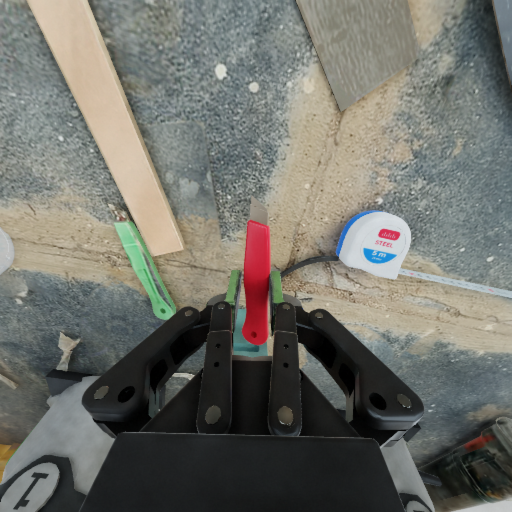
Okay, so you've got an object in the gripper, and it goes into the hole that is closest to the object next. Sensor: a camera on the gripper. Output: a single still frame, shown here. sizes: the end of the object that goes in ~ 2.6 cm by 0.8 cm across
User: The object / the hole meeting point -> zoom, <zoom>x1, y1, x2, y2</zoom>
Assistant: <zoom>200, 250, 340, 390</zoom>
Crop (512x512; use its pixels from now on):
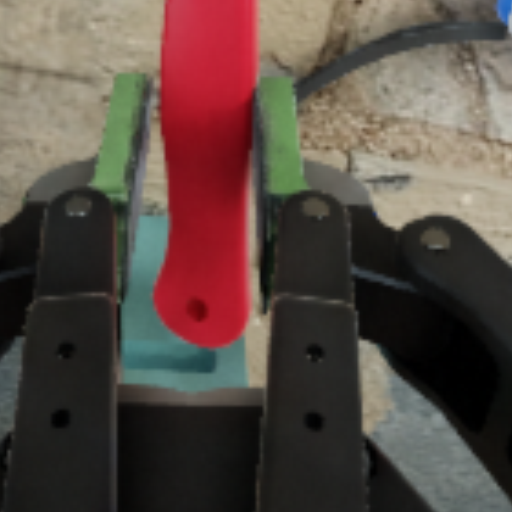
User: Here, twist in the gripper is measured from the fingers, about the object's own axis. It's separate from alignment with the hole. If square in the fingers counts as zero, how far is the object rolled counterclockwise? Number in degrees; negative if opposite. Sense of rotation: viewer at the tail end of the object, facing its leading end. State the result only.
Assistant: -18
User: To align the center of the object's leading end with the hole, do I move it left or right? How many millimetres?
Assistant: Left, 8.4 mm
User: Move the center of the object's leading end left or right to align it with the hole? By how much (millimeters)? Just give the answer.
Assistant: Left, 8.4 mm
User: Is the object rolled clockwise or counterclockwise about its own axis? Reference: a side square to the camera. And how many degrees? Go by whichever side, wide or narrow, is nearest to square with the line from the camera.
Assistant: Clockwise, 19°
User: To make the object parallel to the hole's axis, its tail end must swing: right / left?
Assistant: Right
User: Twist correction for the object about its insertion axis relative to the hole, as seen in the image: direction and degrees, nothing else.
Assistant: counterclockwise 20°
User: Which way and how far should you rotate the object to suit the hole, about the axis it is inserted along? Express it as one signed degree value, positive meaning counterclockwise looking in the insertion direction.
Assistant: +20°
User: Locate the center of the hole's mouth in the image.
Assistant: (167, 356)
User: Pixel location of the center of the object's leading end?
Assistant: (200, 337)
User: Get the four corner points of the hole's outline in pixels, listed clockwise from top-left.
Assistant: (119, 339), (216, 345), (217, 373), (116, 368)
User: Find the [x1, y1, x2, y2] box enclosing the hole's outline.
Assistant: [116, 339, 217, 373]
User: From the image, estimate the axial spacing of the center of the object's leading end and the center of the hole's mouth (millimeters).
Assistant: 7.6 mm
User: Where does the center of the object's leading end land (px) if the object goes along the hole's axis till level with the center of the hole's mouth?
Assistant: (198, 358)
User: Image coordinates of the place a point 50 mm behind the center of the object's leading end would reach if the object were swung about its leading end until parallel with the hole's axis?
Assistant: (218, 185)
